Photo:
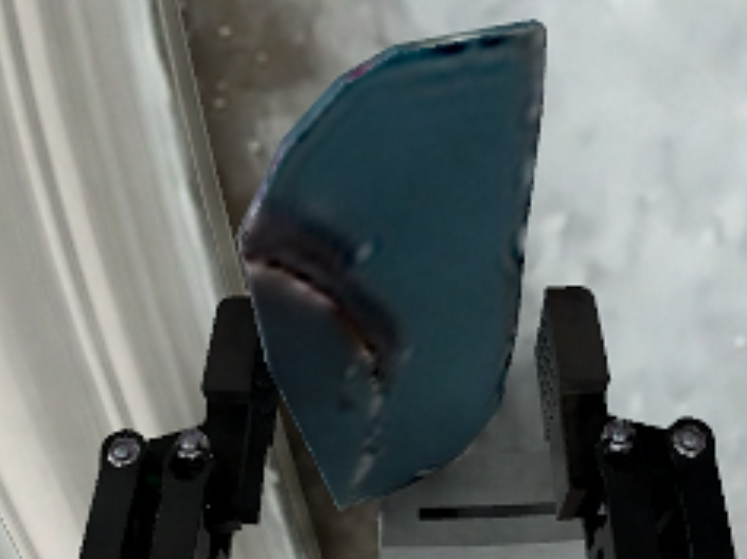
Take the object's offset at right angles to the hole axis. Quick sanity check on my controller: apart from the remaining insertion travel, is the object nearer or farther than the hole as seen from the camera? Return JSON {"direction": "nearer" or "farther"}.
{"direction": "farther"}
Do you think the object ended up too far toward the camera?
No
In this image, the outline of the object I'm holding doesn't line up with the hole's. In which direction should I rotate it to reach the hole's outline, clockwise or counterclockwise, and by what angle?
Clockwise, 27°.
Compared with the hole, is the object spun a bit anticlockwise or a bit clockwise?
anticlockwise
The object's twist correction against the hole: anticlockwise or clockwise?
The twist correction is clockwise.
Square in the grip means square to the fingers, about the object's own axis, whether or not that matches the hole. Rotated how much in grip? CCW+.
+27°
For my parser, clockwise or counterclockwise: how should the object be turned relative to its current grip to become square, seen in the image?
clockwise
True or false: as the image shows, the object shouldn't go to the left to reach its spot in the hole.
True
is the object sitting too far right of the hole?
no
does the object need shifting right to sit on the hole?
yes
